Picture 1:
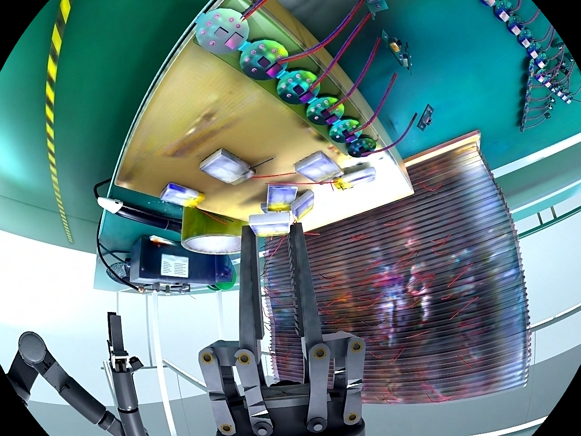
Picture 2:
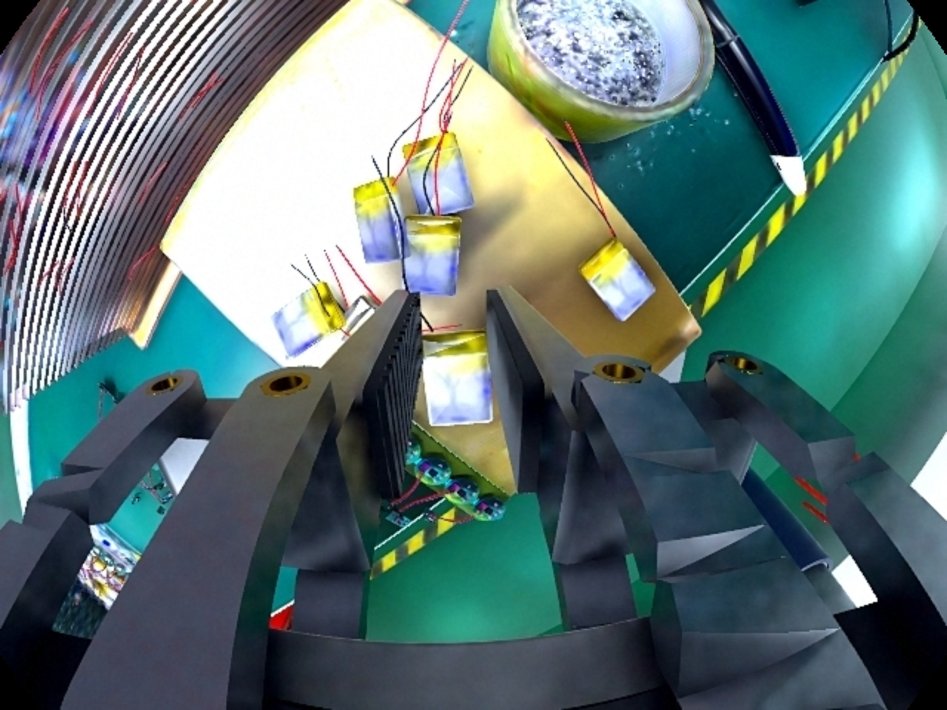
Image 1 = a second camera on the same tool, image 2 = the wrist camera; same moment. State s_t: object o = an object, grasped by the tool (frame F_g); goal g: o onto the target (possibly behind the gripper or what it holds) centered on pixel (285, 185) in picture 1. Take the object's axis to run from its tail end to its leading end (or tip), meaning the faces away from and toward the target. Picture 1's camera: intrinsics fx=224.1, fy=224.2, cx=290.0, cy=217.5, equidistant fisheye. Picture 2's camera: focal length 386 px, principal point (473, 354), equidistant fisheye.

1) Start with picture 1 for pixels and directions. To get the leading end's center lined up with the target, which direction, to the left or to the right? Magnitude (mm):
right, 0.3 mm

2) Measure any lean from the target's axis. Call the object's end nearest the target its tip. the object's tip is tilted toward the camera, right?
yes

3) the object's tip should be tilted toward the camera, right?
no

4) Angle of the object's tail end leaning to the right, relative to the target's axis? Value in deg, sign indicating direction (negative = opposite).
-0.8

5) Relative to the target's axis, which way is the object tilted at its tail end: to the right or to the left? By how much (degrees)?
left, 0.8°
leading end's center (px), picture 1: (290, 229)
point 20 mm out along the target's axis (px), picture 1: (288, 211)
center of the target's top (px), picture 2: (423, 276)
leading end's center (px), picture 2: (414, 297)
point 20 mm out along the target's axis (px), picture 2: (417, 286)
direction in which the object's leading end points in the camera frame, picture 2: [-0.05, -0.31, 0.95]
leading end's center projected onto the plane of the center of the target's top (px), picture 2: (424, 277)
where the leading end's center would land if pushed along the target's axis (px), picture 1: (285, 184)
